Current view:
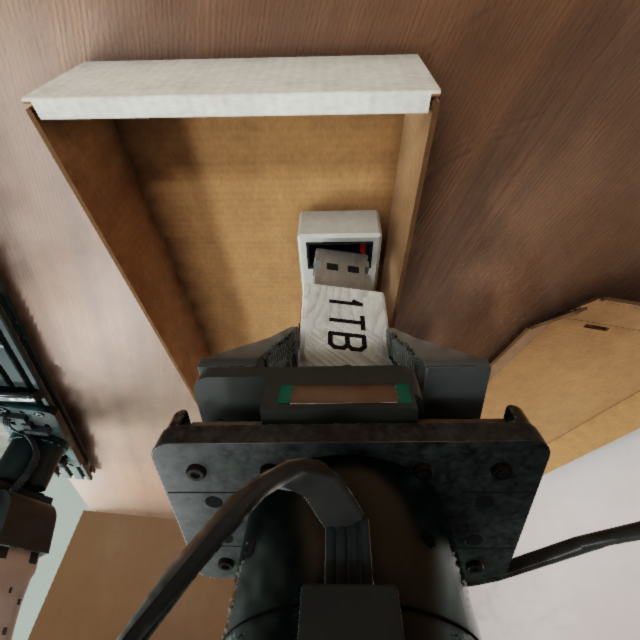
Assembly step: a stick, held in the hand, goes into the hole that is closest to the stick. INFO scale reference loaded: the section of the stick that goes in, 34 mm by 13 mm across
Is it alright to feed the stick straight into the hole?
No. Twist the stick 10° anticlockwise, as seen from its rear end. Then slide it straight in.

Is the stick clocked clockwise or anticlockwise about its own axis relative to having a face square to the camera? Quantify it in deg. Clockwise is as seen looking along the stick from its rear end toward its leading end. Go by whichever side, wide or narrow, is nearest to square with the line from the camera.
12° clockwise

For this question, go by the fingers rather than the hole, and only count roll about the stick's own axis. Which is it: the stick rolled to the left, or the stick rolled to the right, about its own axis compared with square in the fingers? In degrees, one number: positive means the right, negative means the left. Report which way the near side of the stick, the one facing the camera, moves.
12

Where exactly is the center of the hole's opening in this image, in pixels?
[339, 255]

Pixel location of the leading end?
[340, 257]

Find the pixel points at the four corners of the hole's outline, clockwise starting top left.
[309, 244], [370, 243], [368, 265], [310, 266]

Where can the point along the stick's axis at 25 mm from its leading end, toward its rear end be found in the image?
[341, 283]

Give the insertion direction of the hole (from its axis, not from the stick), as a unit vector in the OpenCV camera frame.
[0.02, -0.75, 0.66]

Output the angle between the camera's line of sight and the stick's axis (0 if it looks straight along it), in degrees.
39

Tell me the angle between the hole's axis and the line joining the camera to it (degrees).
39

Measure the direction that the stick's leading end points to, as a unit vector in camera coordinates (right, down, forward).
[0.02, -0.75, 0.66]

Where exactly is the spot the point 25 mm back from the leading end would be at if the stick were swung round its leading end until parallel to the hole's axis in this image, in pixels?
[341, 283]

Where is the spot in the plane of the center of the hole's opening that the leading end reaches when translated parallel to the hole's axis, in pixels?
[340, 255]
